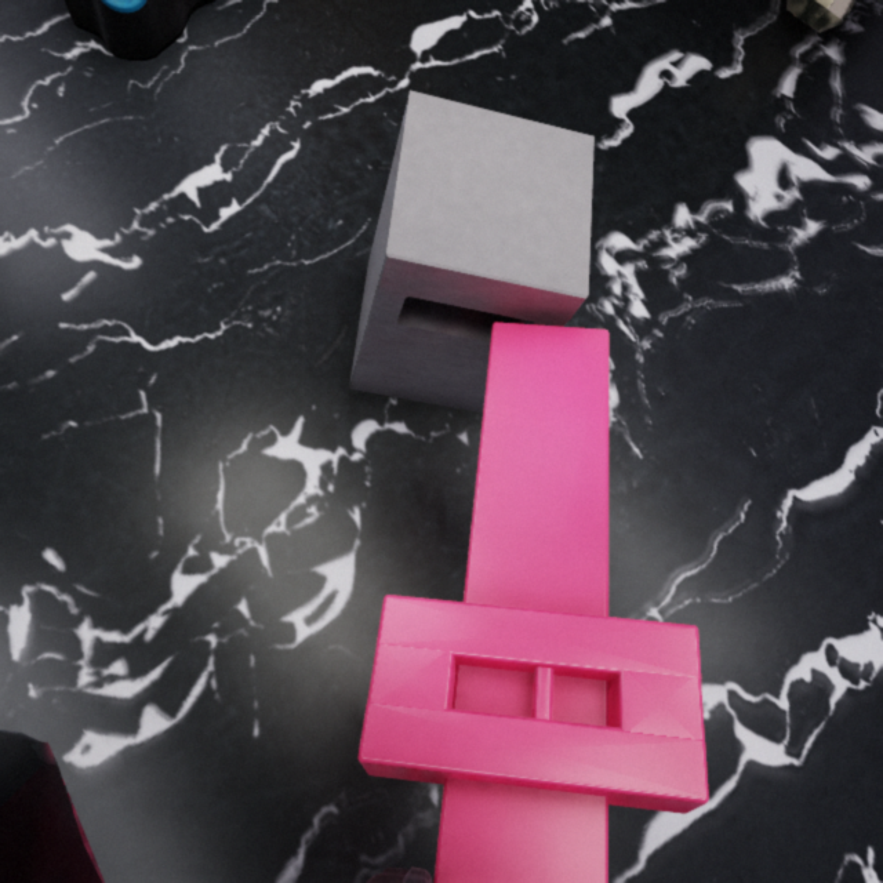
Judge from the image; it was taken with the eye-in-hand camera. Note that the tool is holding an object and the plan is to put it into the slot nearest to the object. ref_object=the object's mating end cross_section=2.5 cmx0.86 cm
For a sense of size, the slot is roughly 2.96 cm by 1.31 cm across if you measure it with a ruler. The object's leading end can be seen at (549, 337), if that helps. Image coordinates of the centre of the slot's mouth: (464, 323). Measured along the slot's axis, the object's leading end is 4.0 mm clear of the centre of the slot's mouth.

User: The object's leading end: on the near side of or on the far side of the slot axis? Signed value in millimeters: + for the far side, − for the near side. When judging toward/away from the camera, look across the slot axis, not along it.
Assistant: -3.4

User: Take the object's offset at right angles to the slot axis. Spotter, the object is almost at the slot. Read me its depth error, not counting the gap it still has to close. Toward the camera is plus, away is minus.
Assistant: +3.4 mm

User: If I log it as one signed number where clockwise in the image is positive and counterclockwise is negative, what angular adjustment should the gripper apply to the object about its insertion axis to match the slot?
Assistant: 16°

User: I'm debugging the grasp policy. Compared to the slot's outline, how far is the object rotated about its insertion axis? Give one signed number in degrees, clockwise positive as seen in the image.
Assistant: -16°

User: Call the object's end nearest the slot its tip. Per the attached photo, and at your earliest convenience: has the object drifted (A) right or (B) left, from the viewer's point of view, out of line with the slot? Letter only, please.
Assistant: A

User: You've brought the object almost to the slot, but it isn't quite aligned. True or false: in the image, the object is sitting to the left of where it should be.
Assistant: False

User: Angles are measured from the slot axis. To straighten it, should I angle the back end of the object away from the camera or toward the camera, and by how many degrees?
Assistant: Away from the camera, 11 degrees

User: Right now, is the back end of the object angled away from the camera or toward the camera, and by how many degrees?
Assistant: Toward the camera, 11 degrees

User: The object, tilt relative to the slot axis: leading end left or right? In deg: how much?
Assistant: 1° right

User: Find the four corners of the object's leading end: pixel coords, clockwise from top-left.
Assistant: (492, 320), (609, 328), (603, 353), (491, 345)

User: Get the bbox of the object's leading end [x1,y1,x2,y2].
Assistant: [491, 320, 609, 353]

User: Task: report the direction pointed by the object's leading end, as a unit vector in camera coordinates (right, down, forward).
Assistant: [0.12, -0.84, 0.52]

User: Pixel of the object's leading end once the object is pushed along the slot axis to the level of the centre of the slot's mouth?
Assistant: (549, 321)
